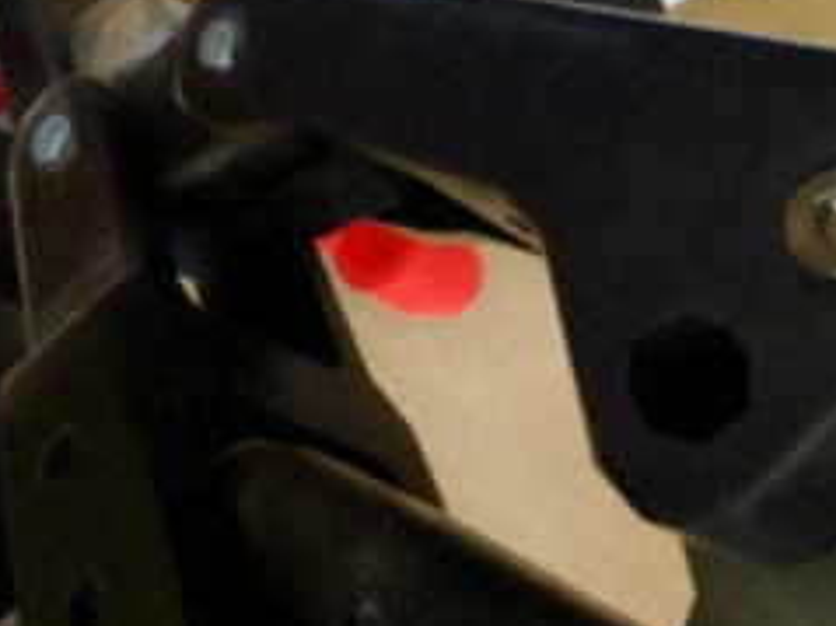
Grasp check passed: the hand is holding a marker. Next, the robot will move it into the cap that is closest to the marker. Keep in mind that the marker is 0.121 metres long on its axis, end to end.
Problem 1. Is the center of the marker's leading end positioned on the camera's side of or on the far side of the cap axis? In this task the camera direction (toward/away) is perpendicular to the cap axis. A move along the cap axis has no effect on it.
camera's side
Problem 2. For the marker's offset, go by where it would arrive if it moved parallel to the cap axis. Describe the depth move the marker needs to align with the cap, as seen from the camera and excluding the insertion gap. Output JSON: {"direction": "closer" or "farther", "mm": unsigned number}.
{"direction": "farther", "mm": 3.7}
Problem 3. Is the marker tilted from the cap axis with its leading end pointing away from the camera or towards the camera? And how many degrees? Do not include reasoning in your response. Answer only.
away, 0.6°
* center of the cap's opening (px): [376, 232]
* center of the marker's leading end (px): [326, 236]
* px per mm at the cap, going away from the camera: 4.9
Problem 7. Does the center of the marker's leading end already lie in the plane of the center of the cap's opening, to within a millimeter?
no
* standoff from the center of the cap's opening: 11.9 mm
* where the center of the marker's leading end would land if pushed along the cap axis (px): [379, 266]
